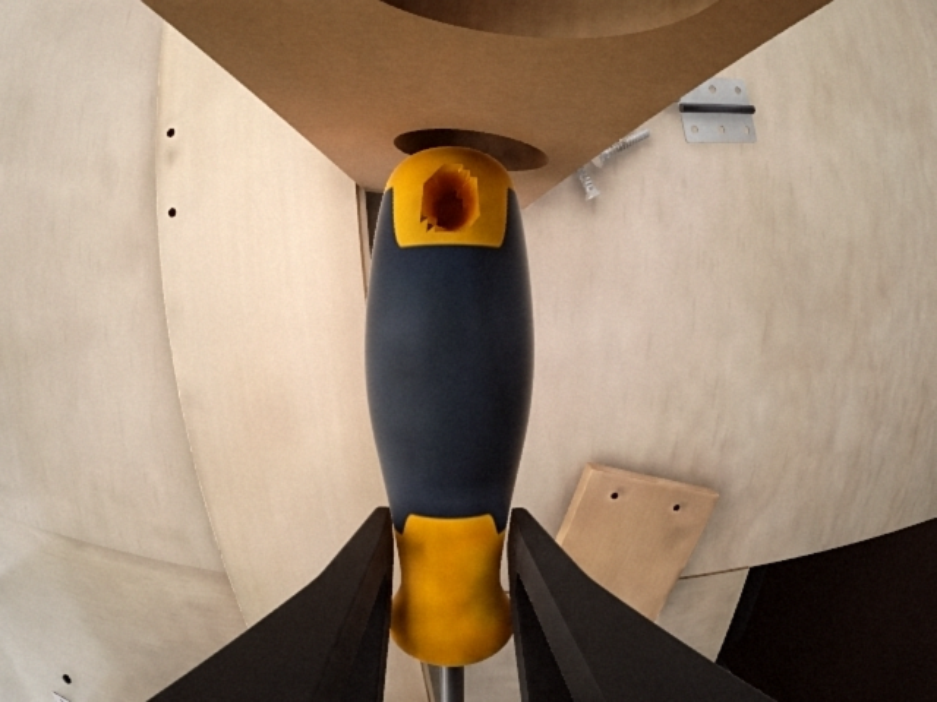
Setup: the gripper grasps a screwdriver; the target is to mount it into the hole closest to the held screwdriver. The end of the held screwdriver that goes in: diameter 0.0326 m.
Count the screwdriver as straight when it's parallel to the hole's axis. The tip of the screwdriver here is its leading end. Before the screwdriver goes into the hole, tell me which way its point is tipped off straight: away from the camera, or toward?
Away
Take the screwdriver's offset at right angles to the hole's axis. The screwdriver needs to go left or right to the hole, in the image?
Right
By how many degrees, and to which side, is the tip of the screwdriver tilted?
6.4° to the left
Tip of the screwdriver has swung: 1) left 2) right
1
